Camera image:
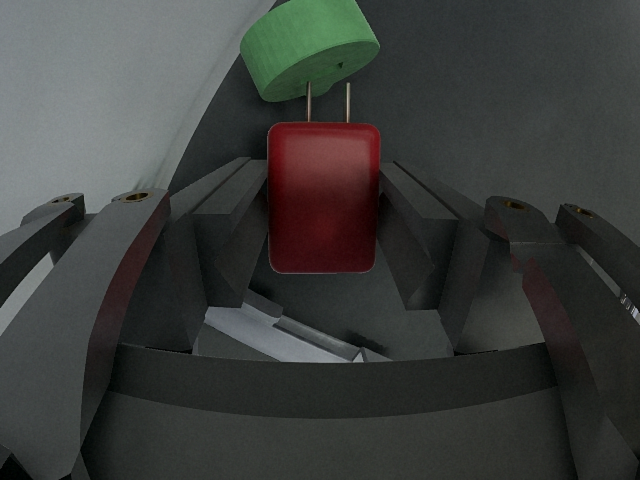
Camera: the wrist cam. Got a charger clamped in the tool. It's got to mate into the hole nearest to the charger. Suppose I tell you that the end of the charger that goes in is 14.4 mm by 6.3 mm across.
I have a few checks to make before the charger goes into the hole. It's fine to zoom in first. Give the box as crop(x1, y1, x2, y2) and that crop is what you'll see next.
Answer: crop(200, 0, 430, 230)
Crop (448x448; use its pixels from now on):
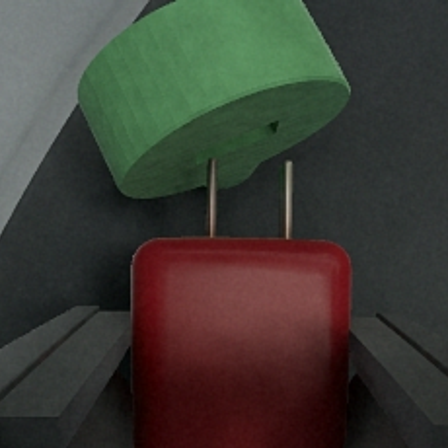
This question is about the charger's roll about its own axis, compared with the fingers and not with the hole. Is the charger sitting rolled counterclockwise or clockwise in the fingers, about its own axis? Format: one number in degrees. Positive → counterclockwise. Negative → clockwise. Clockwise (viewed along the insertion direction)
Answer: -2.6
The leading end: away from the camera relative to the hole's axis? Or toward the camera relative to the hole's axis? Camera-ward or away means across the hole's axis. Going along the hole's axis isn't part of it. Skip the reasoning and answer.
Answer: Toward
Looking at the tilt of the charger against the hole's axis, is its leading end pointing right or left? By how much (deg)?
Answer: Right, 24.5 deg
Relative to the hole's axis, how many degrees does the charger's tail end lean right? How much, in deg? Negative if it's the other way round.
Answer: -24.5
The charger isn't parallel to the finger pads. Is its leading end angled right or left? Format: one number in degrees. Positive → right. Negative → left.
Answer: -0.8
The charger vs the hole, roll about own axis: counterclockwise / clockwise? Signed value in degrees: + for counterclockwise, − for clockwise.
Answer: -1.4
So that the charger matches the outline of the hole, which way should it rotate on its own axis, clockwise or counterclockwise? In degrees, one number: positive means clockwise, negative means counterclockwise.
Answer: -1.4
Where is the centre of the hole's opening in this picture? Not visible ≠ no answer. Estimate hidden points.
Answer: (236,142)
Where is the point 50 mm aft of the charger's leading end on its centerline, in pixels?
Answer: (246,445)
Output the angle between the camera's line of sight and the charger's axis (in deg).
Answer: 75.8 deg
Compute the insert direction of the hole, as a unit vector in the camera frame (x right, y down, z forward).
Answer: [-0.41, -0.89, -0.21]
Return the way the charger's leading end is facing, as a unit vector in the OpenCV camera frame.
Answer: [0.01, -0.97, -0.26]
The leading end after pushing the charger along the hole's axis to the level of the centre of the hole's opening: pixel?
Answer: (237,138)
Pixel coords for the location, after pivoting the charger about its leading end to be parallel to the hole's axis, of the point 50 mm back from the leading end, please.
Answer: (364,423)
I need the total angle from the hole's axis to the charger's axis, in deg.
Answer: 24.6 deg
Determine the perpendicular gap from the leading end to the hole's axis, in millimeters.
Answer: 2 mm
